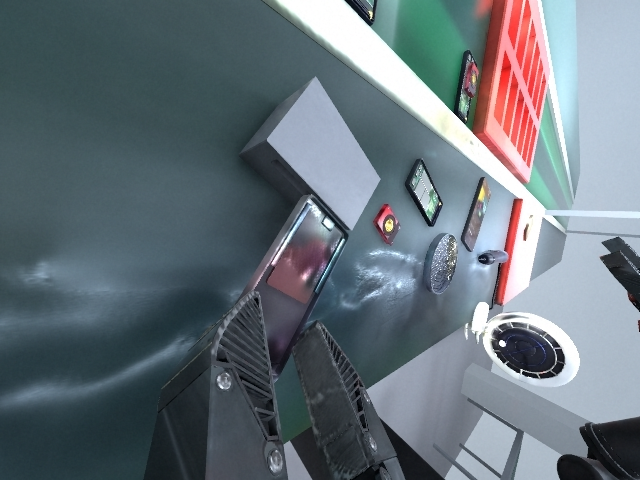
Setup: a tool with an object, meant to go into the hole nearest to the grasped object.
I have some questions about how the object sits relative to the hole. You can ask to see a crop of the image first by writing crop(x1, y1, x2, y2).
crop(210, 120, 450, 360)
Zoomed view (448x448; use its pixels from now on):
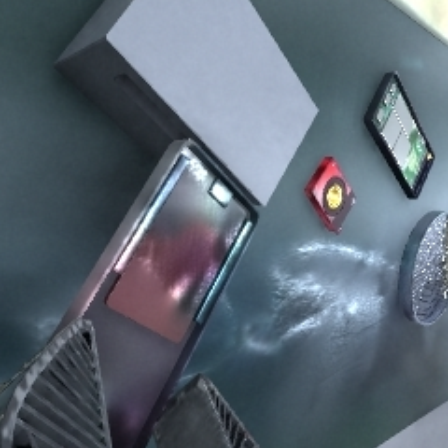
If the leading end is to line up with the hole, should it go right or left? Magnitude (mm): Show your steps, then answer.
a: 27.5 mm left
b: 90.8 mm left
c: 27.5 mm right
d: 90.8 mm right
Leading end at (222, 178), hole at (169, 127)
Gap along the axis ≈ 6.4 mm
Pushed straight in, it lands at (230, 164)
Its miss has a component of 72.1 px right
Scale that way ≈ 2.62 px/mm
Offset = 72.1 / 2.62 = 27.5 mm
=> a
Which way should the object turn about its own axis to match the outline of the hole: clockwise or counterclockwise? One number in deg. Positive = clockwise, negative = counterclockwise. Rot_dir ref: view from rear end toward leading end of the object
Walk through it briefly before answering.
Across its leading end, its midline runs from (183, 136) to (254, 212)
Matched to the hole, that would run from (182, 136) to (256, 212)
So it's rolled about 2° clockwise
=> -2
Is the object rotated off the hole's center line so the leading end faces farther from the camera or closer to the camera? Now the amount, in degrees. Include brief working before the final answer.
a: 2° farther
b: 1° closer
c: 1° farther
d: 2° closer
If it were straight, the object would be seen about 69° from end-on
It's seen about 67° from end-on
Its rear end leans 69 - 67 = 2° closer to the camera, so its leading end points farther from the camera
=> a
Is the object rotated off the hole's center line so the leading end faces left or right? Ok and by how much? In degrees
1° left
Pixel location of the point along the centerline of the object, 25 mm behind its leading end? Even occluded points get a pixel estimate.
(191, 233)
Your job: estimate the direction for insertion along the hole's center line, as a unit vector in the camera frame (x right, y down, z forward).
[0.50, -0.83, 0.25]
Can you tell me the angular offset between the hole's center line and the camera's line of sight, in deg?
67
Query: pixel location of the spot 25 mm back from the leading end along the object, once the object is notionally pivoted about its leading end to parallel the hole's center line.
(189, 233)
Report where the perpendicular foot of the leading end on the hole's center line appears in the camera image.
(160, 140)
